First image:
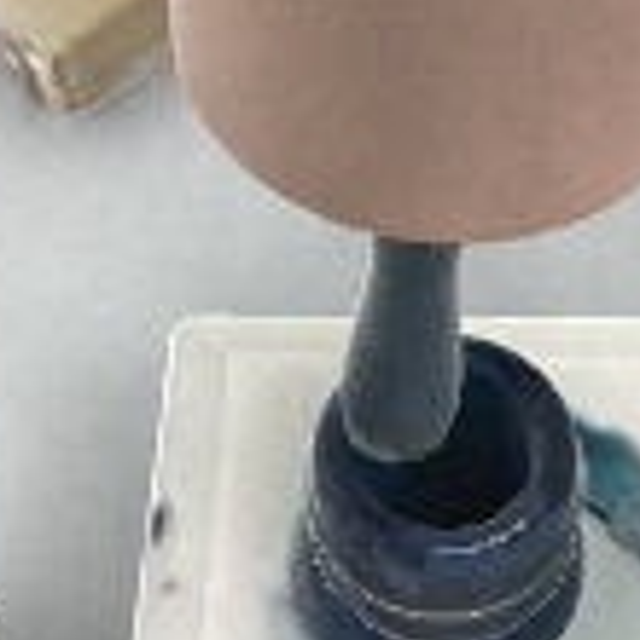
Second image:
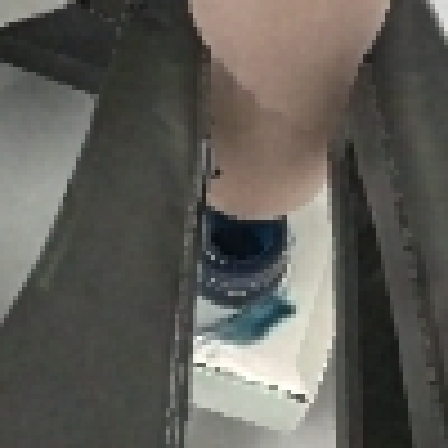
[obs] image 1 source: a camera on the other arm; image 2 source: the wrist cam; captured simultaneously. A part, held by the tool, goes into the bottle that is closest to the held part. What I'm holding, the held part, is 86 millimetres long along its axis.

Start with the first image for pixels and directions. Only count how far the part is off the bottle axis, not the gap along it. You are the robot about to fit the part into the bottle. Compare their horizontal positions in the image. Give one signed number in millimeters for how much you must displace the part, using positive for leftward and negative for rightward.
-2.1 mm
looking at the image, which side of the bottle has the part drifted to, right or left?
left
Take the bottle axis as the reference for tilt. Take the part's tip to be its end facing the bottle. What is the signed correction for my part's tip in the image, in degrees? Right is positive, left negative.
4°
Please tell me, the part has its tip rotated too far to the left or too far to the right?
Too far to the left.
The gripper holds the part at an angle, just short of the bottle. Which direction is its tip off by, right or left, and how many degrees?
Left, 4 degrees
